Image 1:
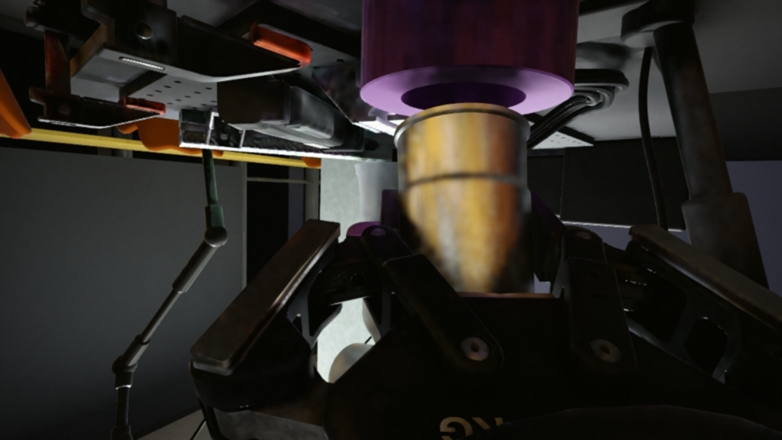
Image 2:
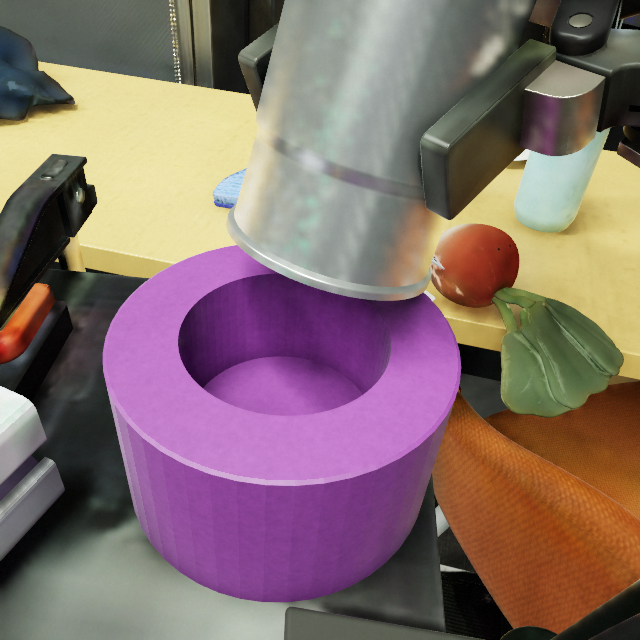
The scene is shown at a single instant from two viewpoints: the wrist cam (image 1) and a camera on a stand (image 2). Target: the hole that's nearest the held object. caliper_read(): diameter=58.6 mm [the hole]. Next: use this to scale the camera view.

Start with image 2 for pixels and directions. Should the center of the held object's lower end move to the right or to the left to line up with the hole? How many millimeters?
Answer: Left, 10.2 mm
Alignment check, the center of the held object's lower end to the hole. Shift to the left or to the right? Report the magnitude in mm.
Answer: Left, 10.2 mm
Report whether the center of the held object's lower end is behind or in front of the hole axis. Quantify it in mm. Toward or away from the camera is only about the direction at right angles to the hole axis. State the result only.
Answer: Behind, 15.0 mm
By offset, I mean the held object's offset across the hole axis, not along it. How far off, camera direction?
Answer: 15.0 mm too far from the camera.
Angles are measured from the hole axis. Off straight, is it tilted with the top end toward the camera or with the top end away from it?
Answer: Top away
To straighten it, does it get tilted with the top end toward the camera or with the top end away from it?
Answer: Top toward
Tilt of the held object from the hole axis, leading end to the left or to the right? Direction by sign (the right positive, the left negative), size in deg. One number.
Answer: -12
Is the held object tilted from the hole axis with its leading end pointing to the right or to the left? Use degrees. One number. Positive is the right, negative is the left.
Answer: -12
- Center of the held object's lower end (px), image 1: [459, 137]
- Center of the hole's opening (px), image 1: [461, 100]
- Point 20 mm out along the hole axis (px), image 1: [459, 142]
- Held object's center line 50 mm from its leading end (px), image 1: [462, 250]
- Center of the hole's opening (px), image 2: [286, 335]
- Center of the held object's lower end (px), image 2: [329, 247]
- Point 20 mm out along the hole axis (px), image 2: [288, 276]
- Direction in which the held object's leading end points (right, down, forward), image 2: [-0.28, 0.84, 0.46]
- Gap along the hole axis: 20.3 mm
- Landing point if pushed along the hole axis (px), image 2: [324, 304]
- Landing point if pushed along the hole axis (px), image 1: [461, 89]
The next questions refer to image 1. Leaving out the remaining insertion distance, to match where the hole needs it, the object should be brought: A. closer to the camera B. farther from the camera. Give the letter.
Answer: B
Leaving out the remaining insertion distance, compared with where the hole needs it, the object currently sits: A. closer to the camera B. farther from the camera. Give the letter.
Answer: A
